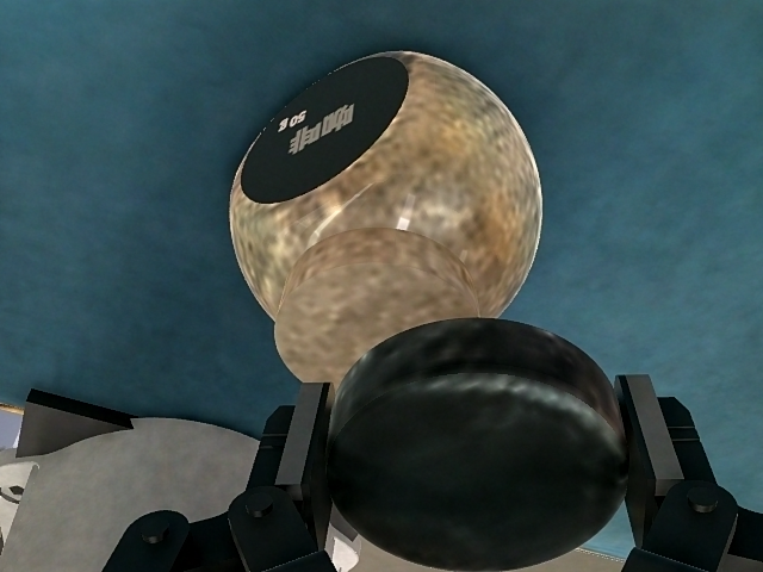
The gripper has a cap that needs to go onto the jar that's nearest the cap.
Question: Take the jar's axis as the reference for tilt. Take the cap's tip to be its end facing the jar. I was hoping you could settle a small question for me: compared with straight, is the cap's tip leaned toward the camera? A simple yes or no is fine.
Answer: No
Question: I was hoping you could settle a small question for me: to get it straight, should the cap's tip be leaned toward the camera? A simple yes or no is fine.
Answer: Yes
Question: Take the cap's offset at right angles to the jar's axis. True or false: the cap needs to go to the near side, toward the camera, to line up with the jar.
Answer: False
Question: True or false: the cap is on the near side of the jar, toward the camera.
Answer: True
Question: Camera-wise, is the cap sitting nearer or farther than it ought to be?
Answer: nearer
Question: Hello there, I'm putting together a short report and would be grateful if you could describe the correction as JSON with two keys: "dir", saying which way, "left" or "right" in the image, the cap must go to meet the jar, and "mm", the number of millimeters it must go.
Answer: {"dir": "left", "mm": 23.2}
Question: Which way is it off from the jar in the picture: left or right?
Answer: Right
